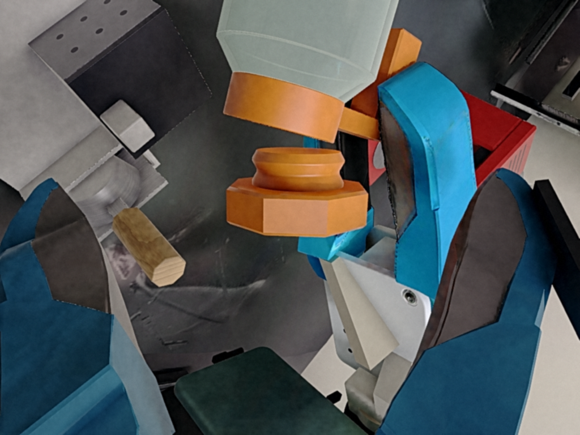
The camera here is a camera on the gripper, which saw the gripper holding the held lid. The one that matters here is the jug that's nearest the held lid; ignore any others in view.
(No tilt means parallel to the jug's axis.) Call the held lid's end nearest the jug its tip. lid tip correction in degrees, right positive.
13.6
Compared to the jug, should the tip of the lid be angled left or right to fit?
Right.
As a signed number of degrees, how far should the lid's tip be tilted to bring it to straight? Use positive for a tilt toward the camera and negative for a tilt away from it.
-2.5°
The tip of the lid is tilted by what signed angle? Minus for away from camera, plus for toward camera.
+2.5°
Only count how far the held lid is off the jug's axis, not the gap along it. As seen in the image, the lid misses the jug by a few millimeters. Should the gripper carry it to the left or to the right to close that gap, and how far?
To the left, 8.3 mm
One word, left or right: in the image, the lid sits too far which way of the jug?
right
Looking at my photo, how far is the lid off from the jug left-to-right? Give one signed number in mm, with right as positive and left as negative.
+8.3 mm
